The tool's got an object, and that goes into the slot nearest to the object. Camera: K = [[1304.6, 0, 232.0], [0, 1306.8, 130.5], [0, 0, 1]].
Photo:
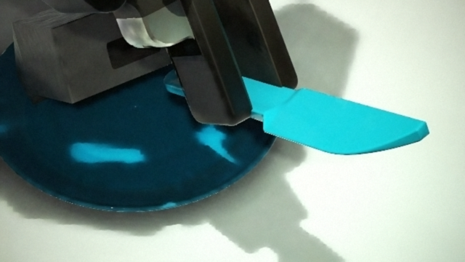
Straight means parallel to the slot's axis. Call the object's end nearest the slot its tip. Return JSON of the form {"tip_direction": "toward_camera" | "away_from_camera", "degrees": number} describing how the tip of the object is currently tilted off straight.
{"tip_direction": "toward_camera", "degrees": 2.0}

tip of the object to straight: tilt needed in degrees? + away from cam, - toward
+2.0°

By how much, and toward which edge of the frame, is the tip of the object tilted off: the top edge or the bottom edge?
3.5° toward the top edge

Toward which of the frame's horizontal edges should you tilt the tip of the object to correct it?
Toward the bottom edge

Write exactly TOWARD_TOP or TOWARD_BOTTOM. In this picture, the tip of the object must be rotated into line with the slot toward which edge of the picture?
TOWARD_BOTTOM

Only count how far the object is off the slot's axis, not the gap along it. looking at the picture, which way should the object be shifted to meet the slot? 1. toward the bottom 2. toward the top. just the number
2

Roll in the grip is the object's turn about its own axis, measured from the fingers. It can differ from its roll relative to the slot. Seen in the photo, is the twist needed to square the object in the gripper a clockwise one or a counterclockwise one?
It's a clockwise twist.

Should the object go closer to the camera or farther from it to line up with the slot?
Farther

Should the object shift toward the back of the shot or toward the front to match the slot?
Toward the back

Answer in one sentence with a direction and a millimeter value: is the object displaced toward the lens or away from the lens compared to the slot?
It is displaced 1 mm toward the lens.

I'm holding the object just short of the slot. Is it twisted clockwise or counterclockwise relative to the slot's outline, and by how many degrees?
Counterclockwise, 11.5 degrees.

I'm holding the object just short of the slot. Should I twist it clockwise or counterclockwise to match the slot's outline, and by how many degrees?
Clockwise, 11.5 degrees.
